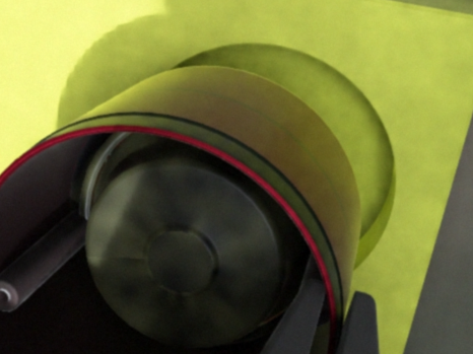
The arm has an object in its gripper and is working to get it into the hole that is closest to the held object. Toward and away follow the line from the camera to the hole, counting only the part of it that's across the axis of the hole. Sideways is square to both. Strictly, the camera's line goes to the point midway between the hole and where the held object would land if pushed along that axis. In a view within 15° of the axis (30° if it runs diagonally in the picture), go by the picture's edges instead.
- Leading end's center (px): [216, 210]
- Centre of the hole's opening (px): [255, 182]
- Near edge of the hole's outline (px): [309, 54]
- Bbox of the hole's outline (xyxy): [121, 44, 395, 302]
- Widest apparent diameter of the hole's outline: 277 px
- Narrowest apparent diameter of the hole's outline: 255 px
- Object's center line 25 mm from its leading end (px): [185, 254]
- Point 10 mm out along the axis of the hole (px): [250, 198]
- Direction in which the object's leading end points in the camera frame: [0.20, -0.38, 0.91]
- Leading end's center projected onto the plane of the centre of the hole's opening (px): [228, 184]
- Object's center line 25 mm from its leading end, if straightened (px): [193, 259]

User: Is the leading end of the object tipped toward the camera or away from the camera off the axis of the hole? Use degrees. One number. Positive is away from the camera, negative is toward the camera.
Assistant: 1.0

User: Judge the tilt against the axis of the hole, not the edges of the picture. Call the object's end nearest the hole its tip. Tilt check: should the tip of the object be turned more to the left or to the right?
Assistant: left

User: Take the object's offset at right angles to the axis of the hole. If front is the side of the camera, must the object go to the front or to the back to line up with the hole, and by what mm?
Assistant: To the front, 3.1 mm.

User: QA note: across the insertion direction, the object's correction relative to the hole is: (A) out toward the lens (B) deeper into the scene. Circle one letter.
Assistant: A

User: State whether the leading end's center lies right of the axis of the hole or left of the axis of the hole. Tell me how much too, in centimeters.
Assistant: 0.61 cm left

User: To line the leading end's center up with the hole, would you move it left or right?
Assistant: Right
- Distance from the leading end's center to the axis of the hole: 0.69 cm
